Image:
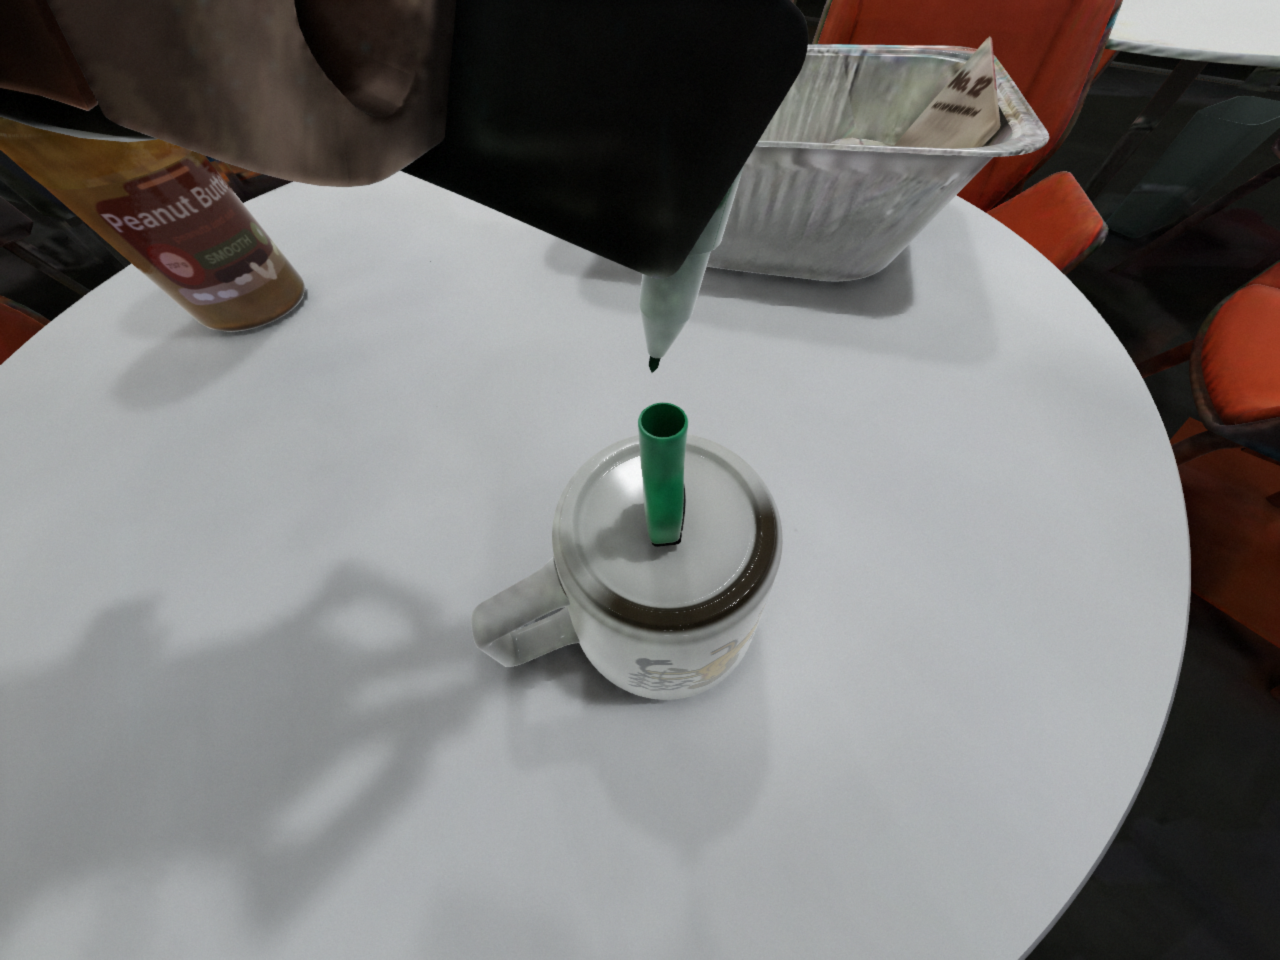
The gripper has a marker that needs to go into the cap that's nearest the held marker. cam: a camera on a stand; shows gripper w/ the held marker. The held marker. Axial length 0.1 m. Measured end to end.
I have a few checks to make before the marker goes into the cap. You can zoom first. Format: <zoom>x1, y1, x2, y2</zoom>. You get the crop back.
<zoom>520, 260, 740, 480</zoom>
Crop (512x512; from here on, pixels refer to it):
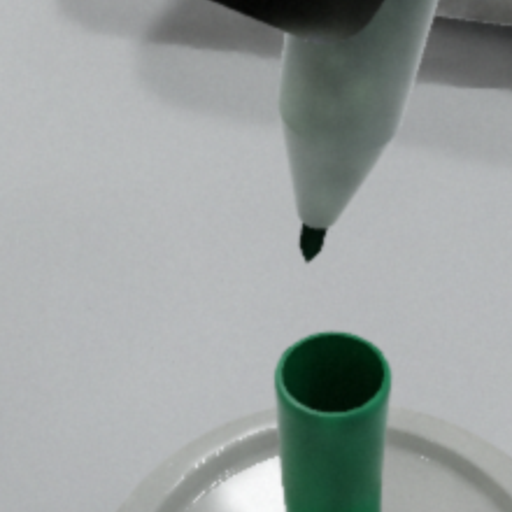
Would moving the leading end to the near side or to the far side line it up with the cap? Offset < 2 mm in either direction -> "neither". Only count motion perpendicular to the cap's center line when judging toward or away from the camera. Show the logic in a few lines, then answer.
Leading end at (306, 264), cap at (332, 372)
Gap along the axis ≈ 13.7 mm
Pushed straight in, it lands at (308, 379)
Its miss has a component of 6.9 px to the near side
Scale that way ≈ 8.38 px/mm
Offset = 6.9 / 8.38 = 0.8 mm
Answer: neither
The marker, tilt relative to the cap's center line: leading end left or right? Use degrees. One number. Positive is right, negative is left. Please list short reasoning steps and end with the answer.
Leading end at (306, 264)
10 mm back along its center line: (329, 158)
If it were straight, that would be at (304, 153)
The difference has a component of 24.5 px right
At about 14.54 px/mm, that's 24.5 / 14.54 = 1.7 mm
Its tail end leans asin(1.7 / 10) = 10° that way, so its leading end points left
Answer: -10
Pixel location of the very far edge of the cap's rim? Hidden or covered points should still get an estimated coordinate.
(332, 334)
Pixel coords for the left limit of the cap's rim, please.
(281, 373)
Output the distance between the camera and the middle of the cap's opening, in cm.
8.4 cm
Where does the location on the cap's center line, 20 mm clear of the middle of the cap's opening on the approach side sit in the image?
(335, 190)
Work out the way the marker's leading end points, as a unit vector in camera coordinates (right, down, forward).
[-0.13, 0.49, 0.86]
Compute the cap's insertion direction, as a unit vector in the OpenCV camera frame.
[0.04, 0.53, 0.84]
